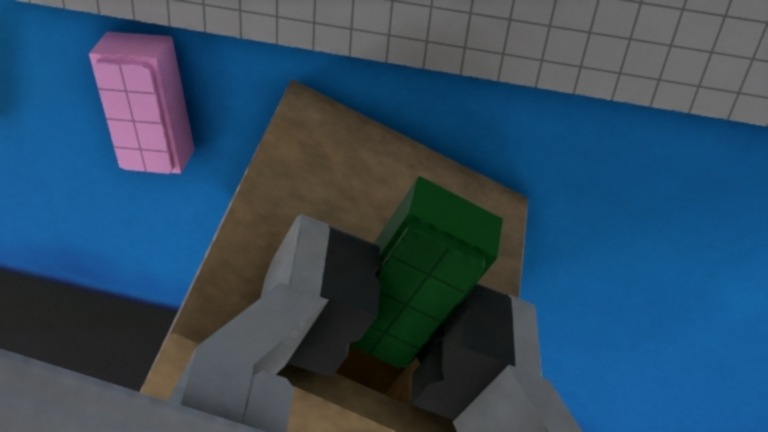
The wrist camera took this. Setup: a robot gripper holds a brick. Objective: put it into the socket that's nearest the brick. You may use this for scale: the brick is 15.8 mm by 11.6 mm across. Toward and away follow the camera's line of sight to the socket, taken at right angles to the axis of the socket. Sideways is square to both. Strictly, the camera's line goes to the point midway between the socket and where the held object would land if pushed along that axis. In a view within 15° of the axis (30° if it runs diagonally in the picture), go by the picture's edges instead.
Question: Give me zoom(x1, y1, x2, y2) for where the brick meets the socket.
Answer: zoom(180, 92, 520, 432)
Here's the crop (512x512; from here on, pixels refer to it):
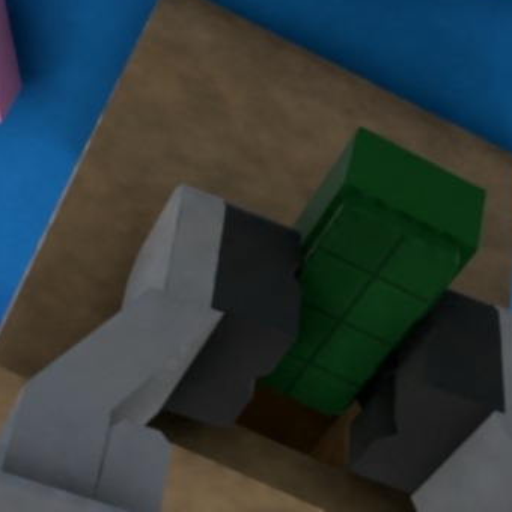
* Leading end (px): (288, 365)
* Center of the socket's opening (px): (291, 395)
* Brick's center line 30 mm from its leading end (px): (409, 203)
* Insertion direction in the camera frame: [-0.43, 0.63, 0.65]
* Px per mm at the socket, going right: 8.4
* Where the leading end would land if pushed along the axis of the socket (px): (278, 379)
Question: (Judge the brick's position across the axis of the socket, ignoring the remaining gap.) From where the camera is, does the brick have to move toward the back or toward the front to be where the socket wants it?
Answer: front
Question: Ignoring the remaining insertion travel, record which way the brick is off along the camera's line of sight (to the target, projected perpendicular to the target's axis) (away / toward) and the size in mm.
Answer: Away, 0.7 mm
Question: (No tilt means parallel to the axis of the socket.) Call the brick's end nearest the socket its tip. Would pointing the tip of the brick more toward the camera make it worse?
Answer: Yes
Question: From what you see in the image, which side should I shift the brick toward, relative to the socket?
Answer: The right
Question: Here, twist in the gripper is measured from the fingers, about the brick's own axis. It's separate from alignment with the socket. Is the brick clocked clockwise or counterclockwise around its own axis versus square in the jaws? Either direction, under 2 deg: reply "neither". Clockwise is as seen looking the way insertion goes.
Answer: Clockwise
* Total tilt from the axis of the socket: 2 deg
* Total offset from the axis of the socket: 2.5 mm
